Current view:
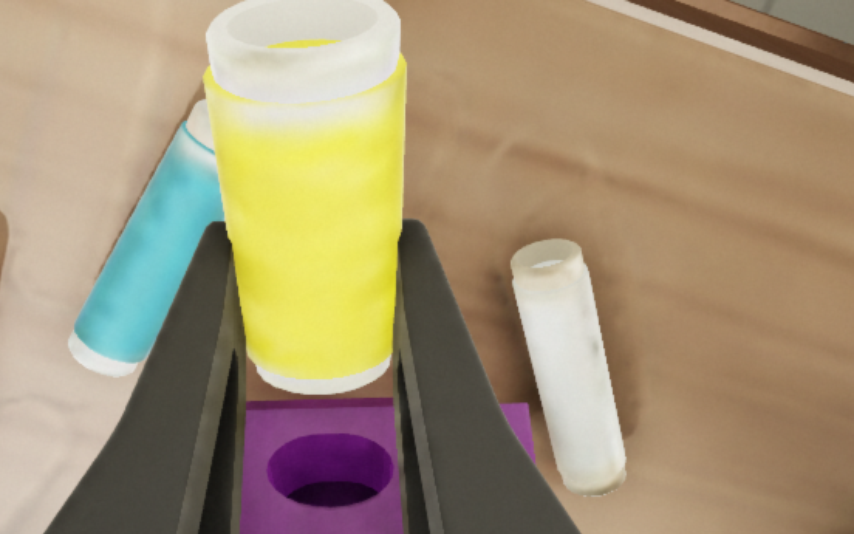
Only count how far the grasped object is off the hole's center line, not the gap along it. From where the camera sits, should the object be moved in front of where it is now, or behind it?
in front
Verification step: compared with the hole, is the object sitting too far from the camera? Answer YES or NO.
YES
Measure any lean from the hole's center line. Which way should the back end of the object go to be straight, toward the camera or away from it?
Toward the camera, by 8.6°.
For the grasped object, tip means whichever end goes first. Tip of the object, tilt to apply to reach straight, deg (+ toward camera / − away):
-8.6°
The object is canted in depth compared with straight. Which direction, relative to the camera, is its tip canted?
Toward the camera
